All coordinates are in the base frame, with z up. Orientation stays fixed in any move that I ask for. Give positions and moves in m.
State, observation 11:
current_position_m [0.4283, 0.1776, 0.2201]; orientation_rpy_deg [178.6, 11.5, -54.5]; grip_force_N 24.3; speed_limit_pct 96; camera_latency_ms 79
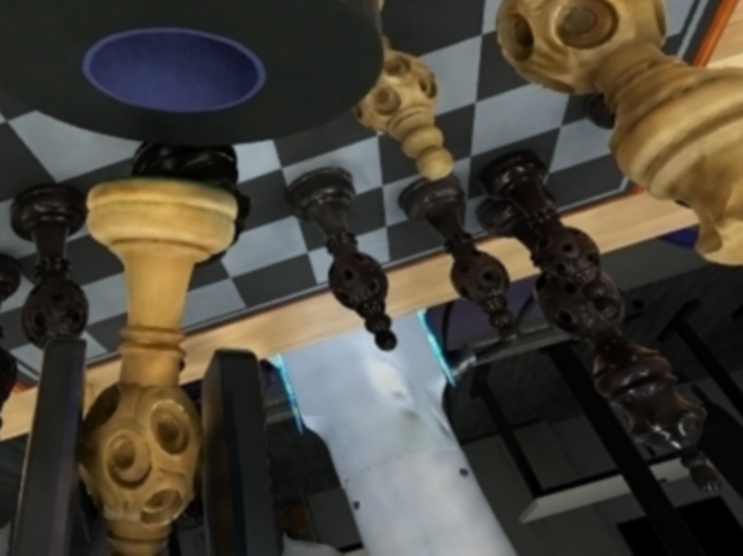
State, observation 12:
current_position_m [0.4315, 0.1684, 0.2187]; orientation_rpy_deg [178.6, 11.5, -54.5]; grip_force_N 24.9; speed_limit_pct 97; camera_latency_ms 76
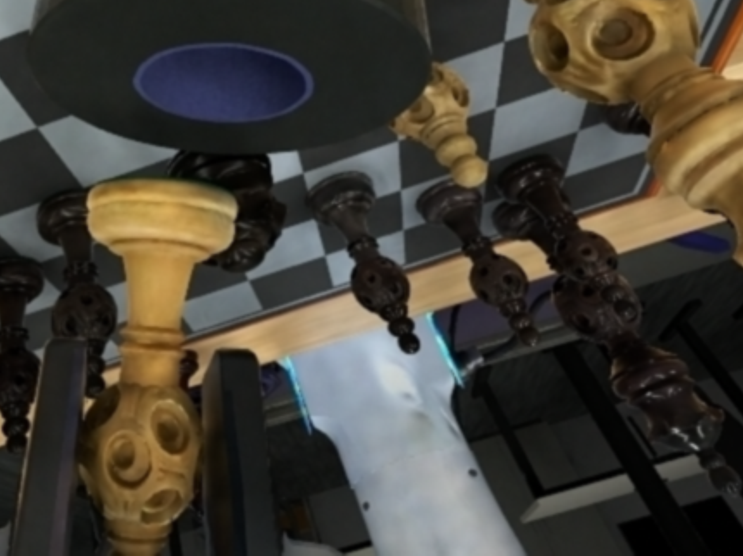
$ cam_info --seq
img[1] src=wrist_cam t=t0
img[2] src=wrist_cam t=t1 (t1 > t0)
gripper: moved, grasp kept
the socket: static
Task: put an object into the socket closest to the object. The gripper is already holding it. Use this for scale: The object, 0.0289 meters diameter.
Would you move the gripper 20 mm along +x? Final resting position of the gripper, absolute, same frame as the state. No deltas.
[0.4515, 0.1684, 0.2187]
